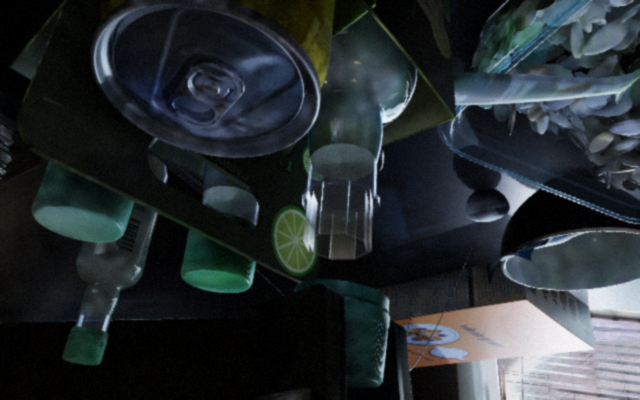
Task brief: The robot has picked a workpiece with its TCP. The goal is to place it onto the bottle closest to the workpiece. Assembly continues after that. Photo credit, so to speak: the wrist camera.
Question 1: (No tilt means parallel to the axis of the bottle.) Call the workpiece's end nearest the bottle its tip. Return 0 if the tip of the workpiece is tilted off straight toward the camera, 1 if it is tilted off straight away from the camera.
0

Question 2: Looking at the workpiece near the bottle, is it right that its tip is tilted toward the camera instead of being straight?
Yes

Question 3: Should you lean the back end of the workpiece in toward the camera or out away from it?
toward

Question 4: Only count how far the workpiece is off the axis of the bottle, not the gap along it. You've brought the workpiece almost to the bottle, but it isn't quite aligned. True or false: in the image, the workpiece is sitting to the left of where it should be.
False

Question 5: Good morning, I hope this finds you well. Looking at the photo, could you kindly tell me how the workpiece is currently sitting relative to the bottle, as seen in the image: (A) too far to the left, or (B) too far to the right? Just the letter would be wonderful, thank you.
B

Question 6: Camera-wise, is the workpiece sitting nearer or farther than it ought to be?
nearer

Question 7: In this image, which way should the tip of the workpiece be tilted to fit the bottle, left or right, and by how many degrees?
Left, 4 degrees
